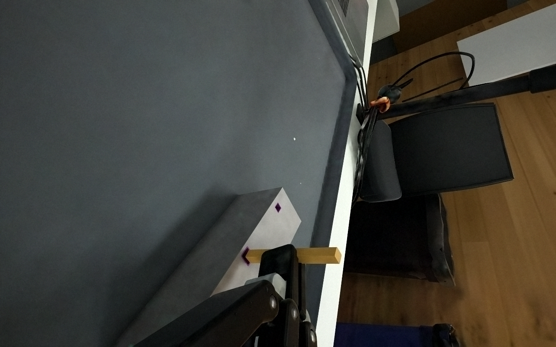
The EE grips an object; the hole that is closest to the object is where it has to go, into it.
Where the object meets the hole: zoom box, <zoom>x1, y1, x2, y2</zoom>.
<zoom>200, 200, 300, 300</zoom>
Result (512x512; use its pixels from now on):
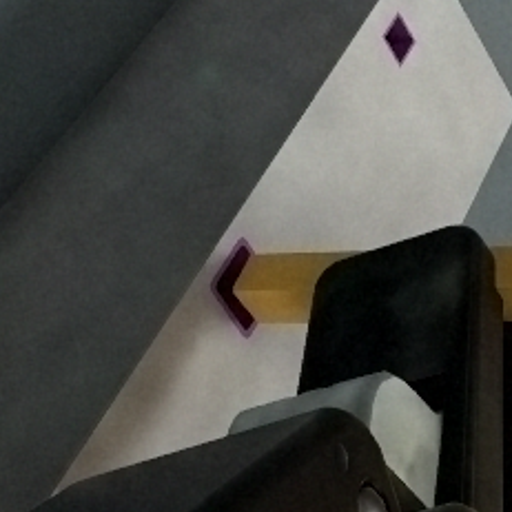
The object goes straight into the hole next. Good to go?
Not yet. Roll the object 5° clockwise, as seen from its back end. Then slide it straight in.
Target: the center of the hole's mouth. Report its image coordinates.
(244, 287)
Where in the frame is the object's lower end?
(255, 288)
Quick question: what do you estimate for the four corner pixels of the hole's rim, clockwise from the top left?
(242, 242), (273, 288), (246, 332), (214, 286)
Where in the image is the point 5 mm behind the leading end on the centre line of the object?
(285, 288)
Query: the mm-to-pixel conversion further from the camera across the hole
5.3
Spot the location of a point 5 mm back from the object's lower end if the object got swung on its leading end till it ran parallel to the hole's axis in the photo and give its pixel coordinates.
(285, 288)
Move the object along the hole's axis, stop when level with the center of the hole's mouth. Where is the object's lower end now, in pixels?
(243, 288)
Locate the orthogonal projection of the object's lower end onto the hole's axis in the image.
(257, 287)
